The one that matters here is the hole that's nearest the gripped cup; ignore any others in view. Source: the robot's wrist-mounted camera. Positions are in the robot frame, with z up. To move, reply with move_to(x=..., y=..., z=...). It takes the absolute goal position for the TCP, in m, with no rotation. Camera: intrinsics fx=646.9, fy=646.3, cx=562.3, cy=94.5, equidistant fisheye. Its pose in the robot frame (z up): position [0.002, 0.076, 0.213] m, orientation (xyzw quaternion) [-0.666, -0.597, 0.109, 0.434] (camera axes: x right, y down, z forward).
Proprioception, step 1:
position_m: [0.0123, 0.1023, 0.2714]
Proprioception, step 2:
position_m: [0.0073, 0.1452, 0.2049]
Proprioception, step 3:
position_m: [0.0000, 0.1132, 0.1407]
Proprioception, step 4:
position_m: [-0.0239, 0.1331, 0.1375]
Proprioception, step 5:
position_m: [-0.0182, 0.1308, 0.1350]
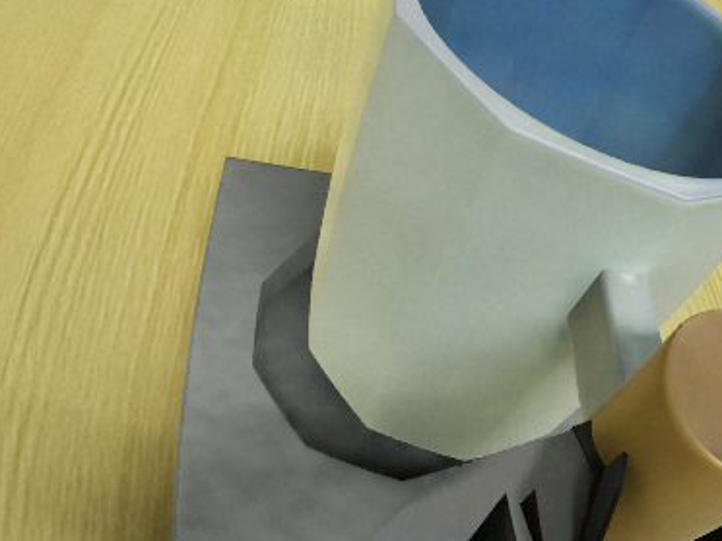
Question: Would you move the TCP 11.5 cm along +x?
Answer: move_to(x=0.0968, y=0.1308, z=0.1350)
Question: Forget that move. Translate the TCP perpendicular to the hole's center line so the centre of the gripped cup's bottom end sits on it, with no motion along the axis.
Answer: move_to(x=-0.0209, y=0.1184, z=0.1350)
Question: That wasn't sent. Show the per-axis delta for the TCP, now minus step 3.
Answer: [-0.0182, 0.0176, -0.0057]
